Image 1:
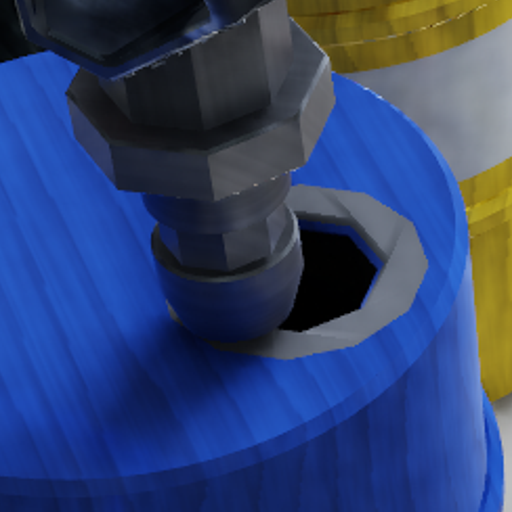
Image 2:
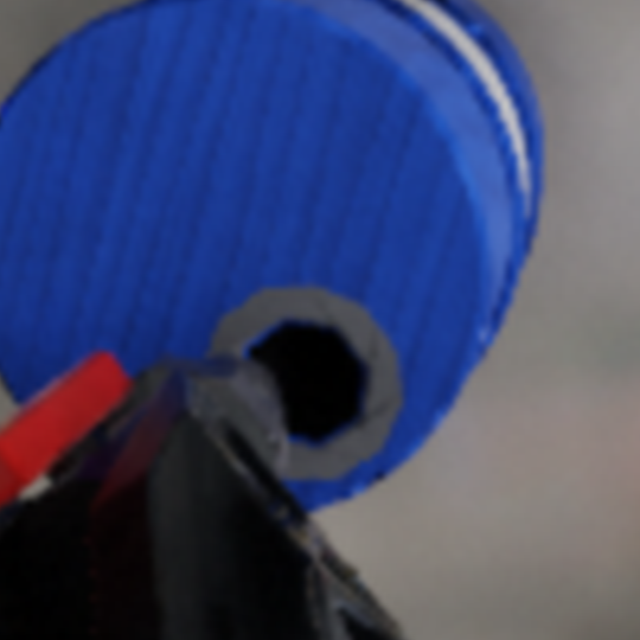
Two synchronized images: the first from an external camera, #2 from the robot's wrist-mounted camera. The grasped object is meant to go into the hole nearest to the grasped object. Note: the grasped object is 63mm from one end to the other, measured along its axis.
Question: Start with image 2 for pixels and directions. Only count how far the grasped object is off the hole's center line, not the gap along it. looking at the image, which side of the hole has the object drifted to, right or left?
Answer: left
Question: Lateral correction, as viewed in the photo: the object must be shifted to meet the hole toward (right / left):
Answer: Right
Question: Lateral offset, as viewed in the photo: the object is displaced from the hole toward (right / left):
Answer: Left
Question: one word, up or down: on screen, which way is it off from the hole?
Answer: down
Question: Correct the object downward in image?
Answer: No
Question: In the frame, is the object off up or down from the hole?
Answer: down
